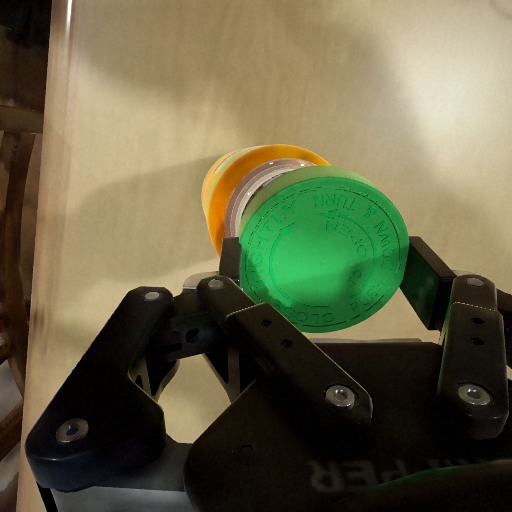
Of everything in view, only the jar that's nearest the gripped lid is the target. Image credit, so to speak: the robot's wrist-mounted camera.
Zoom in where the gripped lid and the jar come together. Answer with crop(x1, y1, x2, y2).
crop(200, 130, 420, 350)
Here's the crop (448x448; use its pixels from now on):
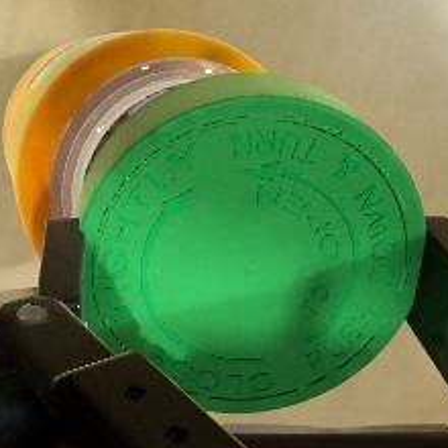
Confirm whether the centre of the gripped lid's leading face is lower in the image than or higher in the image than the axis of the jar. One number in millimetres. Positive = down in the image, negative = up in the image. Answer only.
0
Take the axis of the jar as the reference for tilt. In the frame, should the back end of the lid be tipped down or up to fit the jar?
up
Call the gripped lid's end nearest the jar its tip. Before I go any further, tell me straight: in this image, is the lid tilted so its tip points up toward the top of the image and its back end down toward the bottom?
Yes
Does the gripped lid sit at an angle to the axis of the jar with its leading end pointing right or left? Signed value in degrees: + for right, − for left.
7
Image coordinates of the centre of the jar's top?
(200,206)
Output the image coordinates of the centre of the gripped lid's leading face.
(235,233)
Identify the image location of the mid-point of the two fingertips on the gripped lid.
(237,247)
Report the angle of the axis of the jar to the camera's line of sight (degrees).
18°
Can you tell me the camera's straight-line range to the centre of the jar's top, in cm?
20.4 cm
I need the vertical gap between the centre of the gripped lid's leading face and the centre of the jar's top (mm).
30 mm
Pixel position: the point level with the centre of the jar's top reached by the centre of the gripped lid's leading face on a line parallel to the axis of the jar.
(200,206)
